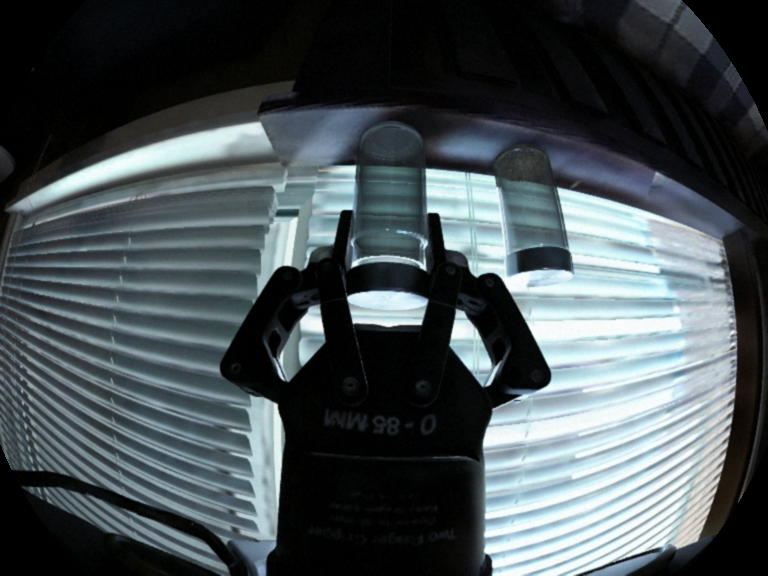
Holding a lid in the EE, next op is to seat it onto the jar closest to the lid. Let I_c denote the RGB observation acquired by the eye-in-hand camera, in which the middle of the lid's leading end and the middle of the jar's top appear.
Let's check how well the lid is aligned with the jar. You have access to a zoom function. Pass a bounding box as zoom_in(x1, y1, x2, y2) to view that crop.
zoom_in(330, 210, 460, 340)
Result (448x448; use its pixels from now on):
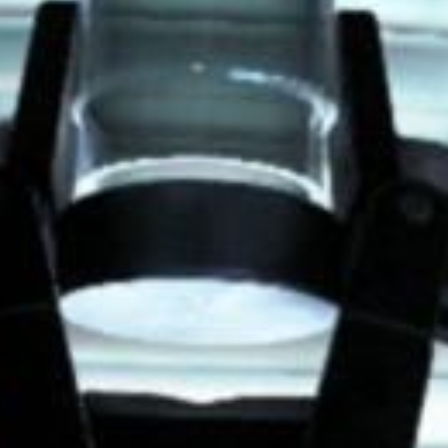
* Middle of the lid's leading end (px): (200, 230)
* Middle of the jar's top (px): (199, 197)
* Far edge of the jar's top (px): (198, 228)
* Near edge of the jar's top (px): (200, 156)
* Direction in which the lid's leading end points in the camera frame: [0.04, -0.96, 0.27]
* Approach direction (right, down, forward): [0.04, -0.98, 0.21]
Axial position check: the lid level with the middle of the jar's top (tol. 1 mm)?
No
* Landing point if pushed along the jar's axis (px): (201, 198)
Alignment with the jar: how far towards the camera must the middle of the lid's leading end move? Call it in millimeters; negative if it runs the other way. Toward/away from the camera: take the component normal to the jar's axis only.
1
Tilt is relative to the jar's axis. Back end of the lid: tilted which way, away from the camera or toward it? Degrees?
Toward the camera, 4°
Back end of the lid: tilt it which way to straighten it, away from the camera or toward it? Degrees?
Away from the camera, 4°
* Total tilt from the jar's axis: 4 degrees
